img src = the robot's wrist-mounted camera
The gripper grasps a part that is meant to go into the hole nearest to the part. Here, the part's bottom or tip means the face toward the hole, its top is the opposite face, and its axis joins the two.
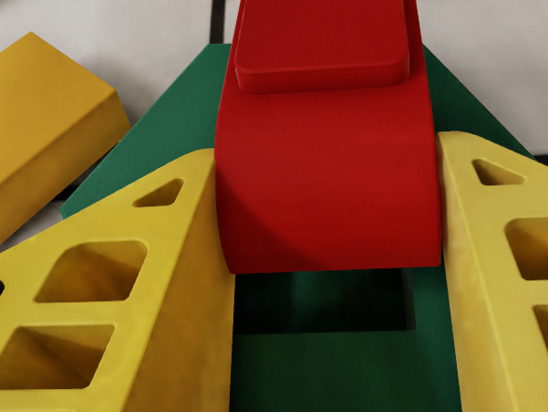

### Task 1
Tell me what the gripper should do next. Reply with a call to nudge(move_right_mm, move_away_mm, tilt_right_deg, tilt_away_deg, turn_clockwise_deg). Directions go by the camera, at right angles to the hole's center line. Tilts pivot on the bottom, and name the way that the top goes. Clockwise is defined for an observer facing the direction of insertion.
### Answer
nudge(-4.1, -3.0, 4, -8, -2)

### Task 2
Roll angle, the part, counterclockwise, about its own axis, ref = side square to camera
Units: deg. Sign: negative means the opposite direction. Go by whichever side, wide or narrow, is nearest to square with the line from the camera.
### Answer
-6

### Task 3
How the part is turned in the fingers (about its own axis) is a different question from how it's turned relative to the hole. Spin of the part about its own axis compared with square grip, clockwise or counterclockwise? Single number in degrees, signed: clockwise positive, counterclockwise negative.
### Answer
0
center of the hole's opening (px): (314, 199)
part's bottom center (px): (334, 151)
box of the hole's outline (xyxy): [214, 95, 416, 335]
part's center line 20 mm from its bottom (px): (323, 64)
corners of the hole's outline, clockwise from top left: (235, 99), (391, 95), (416, 330), (214, 335)
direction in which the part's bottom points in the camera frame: [0.10, 0.75, 0.65]
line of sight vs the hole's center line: 30°
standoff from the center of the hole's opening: 11 mm
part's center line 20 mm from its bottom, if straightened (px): (333, 77)
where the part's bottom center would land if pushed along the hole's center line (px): (335, 185)
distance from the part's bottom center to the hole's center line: 5 mm
